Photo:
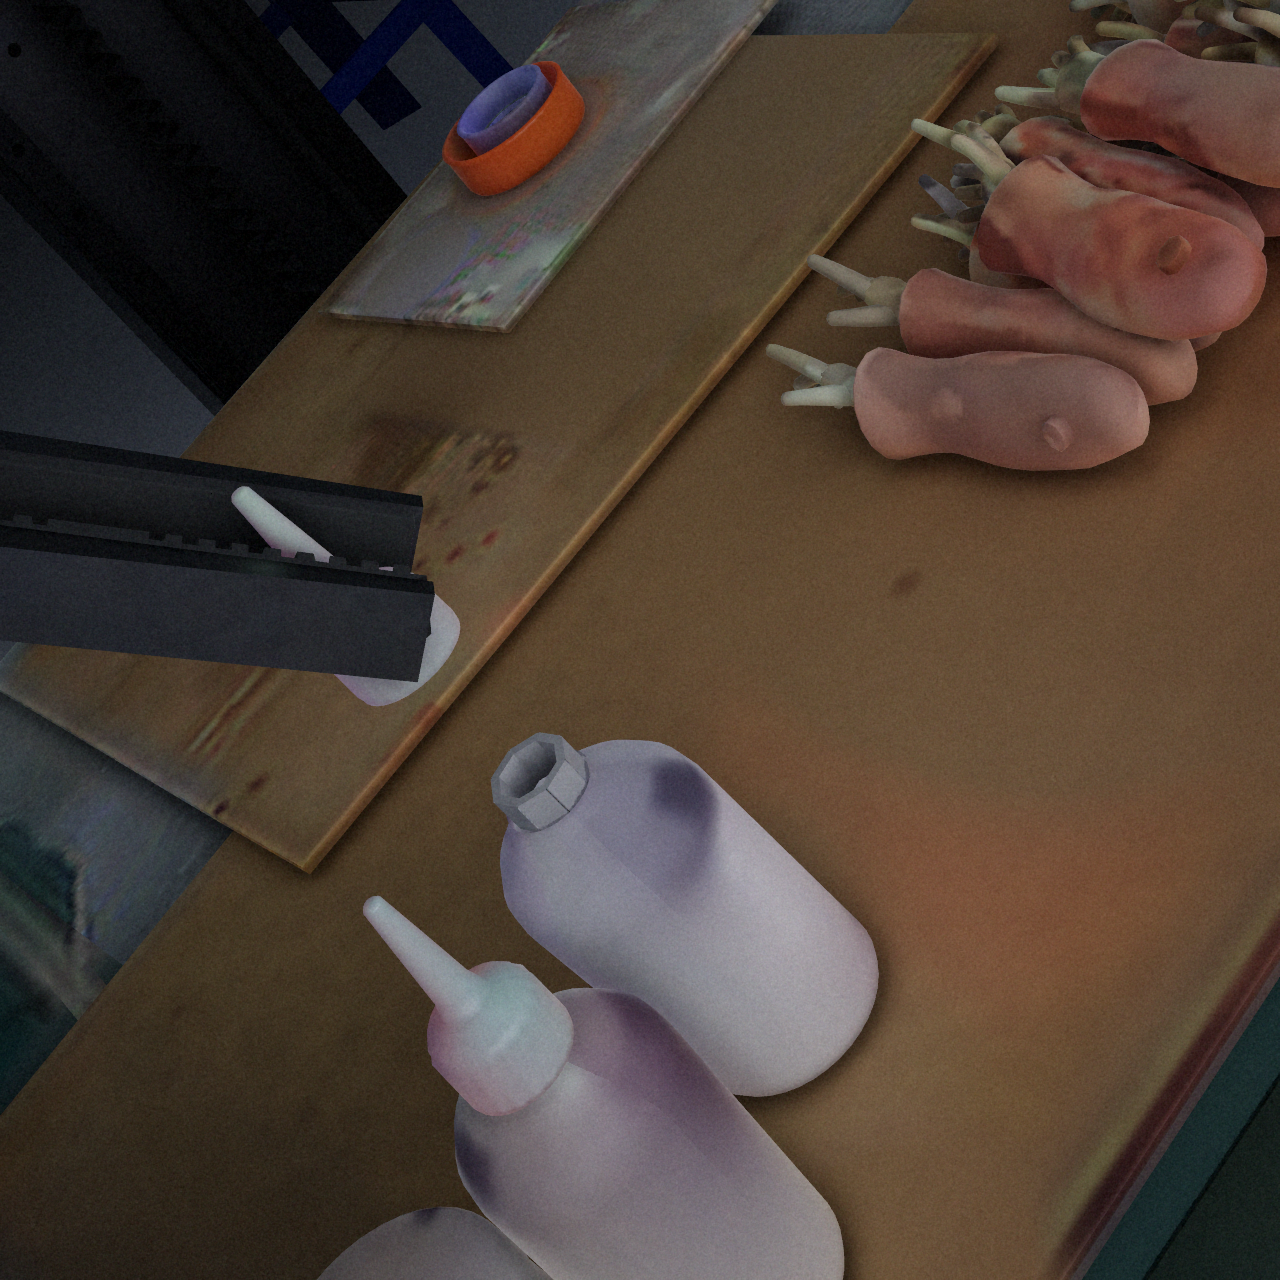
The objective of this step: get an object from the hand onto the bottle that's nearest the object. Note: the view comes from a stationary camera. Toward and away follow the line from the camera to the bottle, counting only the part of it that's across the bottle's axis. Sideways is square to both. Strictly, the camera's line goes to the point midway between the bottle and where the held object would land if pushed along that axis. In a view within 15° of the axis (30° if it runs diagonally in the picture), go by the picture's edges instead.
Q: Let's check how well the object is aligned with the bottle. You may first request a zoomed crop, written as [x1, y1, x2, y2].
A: [250, 400, 710, 860]
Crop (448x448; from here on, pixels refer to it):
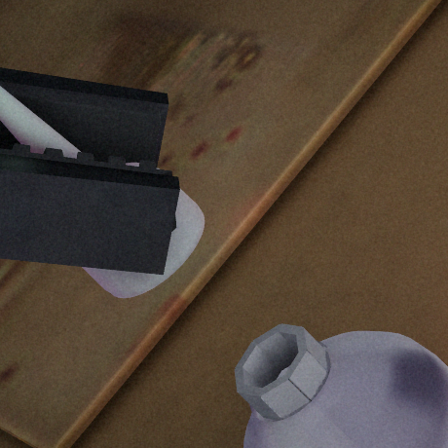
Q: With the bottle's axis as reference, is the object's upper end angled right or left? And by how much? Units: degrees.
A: left, 1 deg
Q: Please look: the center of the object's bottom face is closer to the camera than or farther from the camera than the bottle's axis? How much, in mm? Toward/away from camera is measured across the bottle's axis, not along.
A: farther, 3 mm
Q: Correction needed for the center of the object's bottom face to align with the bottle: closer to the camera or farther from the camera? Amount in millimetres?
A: closer, 3 mm
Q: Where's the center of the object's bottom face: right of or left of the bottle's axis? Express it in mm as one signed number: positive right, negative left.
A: -1
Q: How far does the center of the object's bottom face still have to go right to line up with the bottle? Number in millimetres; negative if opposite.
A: +1
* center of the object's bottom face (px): (158, 253)
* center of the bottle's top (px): (270, 359)
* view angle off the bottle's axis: 56 deg
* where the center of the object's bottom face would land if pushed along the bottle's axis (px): (257, 354)
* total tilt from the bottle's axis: 1 deg
